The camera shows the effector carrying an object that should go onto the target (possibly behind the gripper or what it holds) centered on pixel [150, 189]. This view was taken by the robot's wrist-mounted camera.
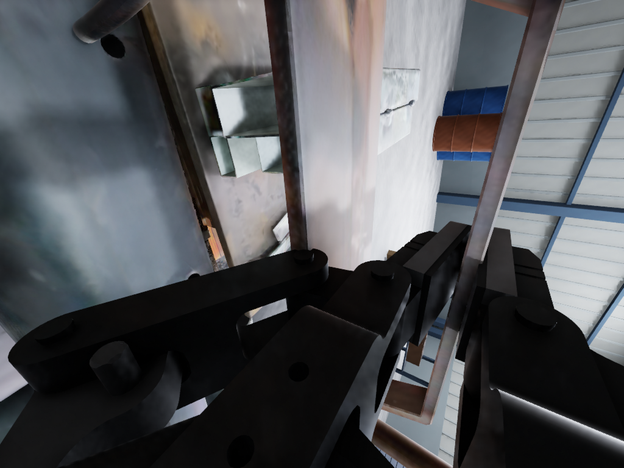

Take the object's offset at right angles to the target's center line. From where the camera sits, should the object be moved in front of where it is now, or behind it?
behind
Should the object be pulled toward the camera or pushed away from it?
pushed
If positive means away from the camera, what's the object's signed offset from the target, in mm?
-14.3 mm
